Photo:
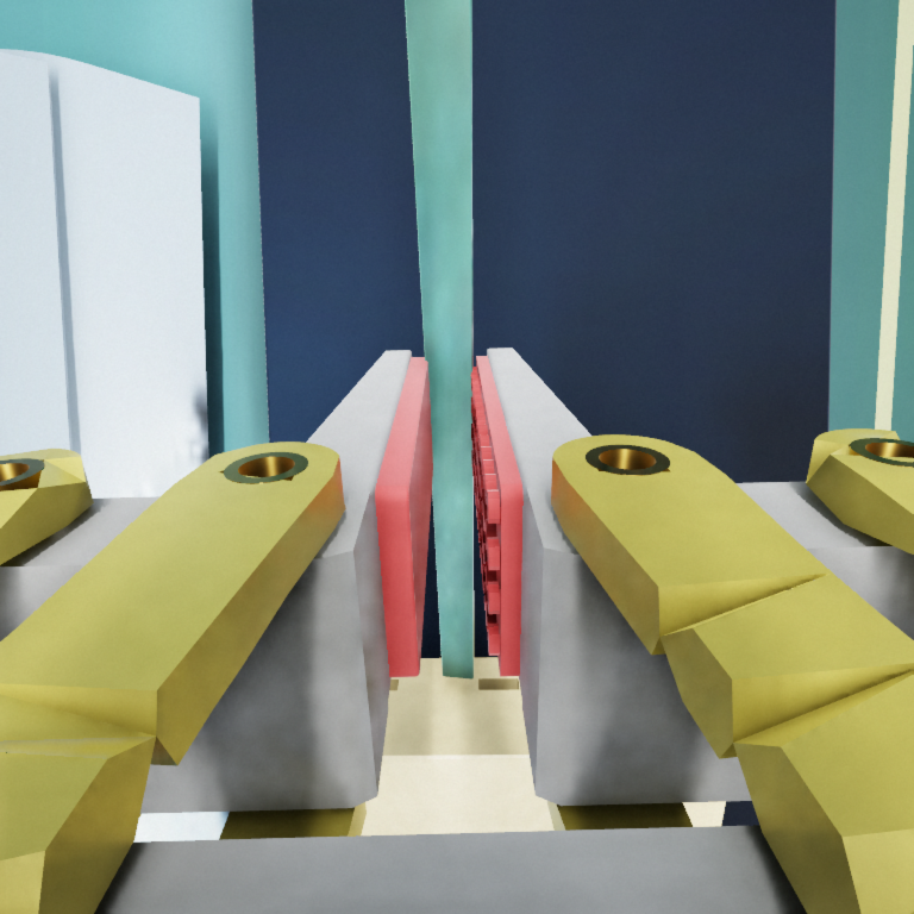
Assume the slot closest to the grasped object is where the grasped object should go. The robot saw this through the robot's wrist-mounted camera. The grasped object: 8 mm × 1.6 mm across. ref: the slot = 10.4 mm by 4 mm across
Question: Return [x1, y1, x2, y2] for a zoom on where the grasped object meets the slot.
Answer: [340, 520, 550, 730]
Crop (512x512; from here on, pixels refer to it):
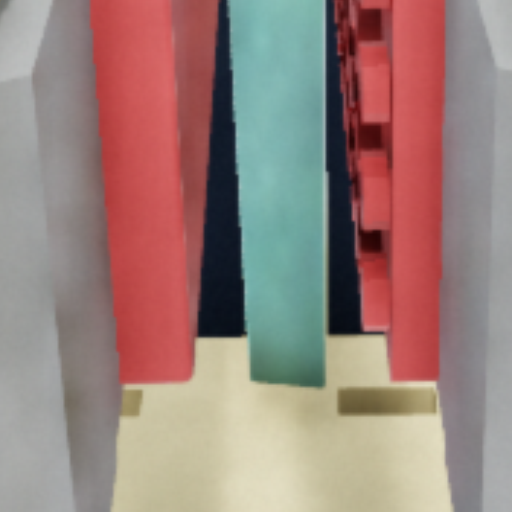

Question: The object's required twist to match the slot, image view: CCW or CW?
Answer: CCW

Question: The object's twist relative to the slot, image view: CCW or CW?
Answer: CW

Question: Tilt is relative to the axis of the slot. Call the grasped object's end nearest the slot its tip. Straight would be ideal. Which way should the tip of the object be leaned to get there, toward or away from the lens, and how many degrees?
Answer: Toward the lens, 15°

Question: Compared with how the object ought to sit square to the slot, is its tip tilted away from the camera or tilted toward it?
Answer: Away from the camera

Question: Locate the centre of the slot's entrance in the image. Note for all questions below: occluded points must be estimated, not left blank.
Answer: (386, 401)

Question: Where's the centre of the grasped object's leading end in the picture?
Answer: (288, 379)

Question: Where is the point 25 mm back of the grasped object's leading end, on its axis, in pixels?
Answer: (283, 224)

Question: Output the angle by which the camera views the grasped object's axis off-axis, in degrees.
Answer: 34

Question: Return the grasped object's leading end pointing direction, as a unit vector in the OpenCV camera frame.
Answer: [0.02, 0.80, 0.60]

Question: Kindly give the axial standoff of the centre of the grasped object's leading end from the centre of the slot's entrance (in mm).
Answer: 3

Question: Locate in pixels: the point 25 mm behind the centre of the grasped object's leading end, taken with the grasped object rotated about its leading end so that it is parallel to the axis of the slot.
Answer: (281, 179)

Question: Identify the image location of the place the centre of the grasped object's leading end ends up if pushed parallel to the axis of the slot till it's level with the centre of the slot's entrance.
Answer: (288, 400)
